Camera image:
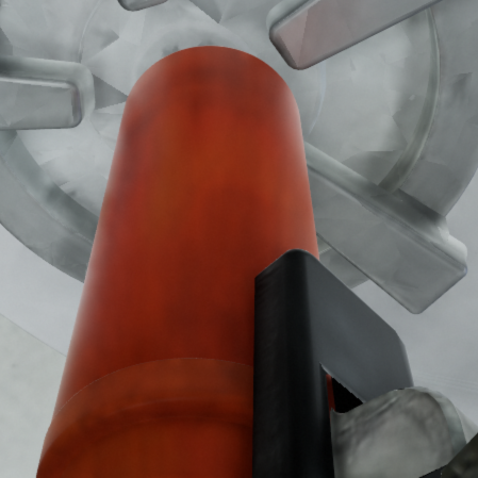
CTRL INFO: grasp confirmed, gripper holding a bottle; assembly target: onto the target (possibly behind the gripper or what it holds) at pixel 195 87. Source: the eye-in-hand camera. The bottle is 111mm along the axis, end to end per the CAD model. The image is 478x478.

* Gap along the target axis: 1.77 cm
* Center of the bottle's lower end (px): (211, 125)
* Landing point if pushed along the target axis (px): (221, 90)
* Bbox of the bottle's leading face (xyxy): [123, 43, 299, 199]
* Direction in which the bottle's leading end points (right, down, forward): [0.04, -0.48, 0.88]
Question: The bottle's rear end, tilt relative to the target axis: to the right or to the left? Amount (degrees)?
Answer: 6° right
